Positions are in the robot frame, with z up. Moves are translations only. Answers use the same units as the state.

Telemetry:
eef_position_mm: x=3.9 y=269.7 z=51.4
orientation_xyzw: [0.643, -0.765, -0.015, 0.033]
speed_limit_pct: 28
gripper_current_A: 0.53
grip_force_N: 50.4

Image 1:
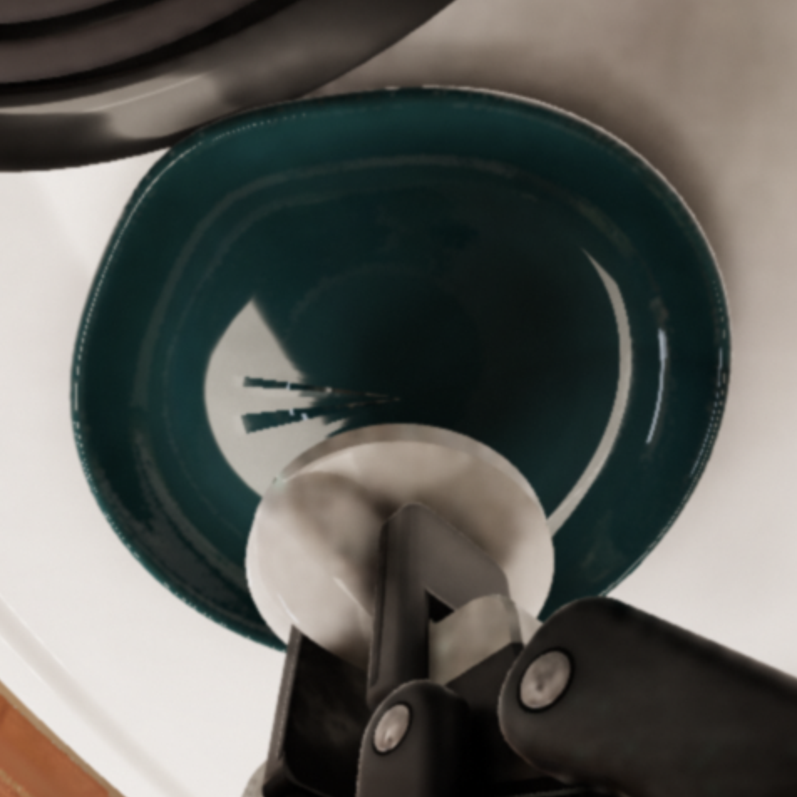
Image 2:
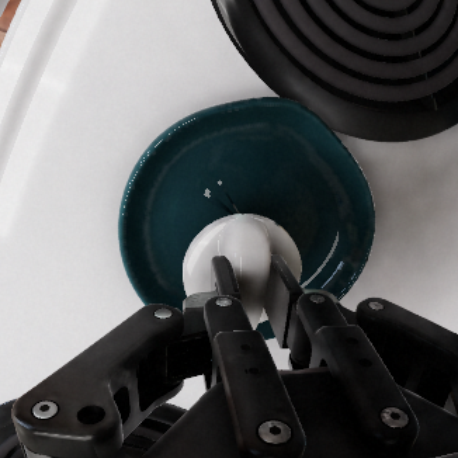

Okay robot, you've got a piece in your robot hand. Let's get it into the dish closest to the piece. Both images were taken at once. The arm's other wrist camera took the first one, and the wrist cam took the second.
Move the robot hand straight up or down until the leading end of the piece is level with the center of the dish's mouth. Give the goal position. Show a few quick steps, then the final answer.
Now at x=3.9 y=269.7 z=51.4
Move by x=0.0 y=0.0 z=-21.2
x: 3.9 + 0.0 = 3.9
y: 269.7 + 0.0 = 269.7
z: 51.4 - 21.2 = 30.2
=> x=3.9 y=269.7 z=30.2

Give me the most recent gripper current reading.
0.53 A
